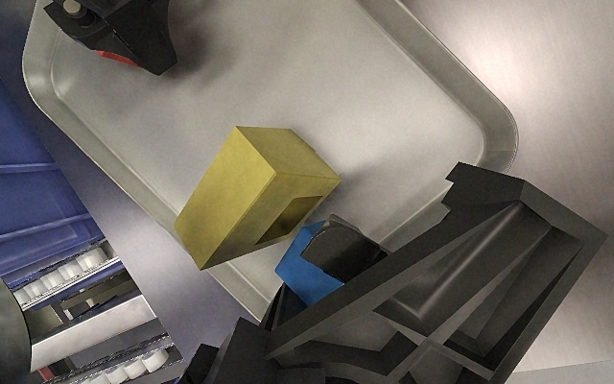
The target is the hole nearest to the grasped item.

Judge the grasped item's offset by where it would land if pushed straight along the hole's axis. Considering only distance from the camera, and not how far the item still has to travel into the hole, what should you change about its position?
Move it closer to the camera

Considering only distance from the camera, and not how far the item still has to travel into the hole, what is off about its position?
It is too far from the camera

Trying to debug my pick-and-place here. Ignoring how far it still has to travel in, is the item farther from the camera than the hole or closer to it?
Farther

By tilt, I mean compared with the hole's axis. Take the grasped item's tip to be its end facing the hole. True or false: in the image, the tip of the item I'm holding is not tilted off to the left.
False

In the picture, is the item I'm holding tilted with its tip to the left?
Yes

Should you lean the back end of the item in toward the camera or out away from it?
away

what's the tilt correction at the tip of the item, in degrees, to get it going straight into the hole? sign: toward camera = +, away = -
+5°

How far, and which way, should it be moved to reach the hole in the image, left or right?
5.1 mm right

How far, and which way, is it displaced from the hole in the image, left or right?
5.1 mm left

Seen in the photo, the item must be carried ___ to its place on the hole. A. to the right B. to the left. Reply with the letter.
A
